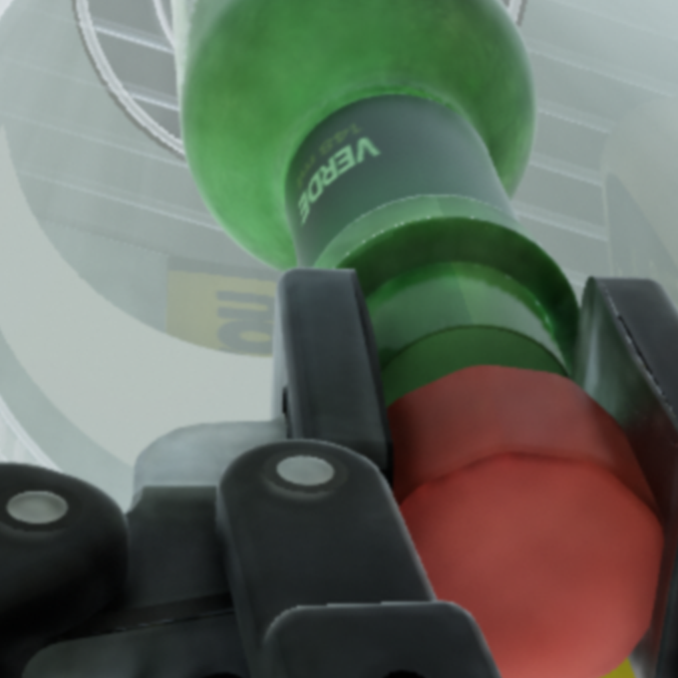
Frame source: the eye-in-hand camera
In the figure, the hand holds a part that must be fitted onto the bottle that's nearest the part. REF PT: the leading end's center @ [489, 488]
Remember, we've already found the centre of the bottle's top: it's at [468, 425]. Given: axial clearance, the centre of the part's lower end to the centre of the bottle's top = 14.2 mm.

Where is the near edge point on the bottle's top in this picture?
[436, 330]

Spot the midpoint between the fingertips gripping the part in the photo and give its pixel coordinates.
[456, 363]

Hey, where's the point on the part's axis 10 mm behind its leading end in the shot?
[509, 552]

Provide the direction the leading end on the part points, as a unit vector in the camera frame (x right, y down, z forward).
[-0.01, -0.40, 0.92]

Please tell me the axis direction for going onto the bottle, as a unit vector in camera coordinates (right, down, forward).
[-0.02, -0.42, 0.91]

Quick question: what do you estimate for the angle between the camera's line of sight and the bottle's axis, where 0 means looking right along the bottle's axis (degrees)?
31

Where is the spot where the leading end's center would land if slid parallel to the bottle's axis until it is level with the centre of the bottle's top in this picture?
[462, 406]

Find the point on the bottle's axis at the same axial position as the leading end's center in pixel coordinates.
[495, 508]

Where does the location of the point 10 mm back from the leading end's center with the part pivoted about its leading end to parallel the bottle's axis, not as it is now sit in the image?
[511, 555]

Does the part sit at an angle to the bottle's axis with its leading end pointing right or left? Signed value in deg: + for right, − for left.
0

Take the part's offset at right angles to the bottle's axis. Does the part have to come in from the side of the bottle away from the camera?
No

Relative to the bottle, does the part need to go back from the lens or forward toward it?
Back from the lens, 2.1 mm.
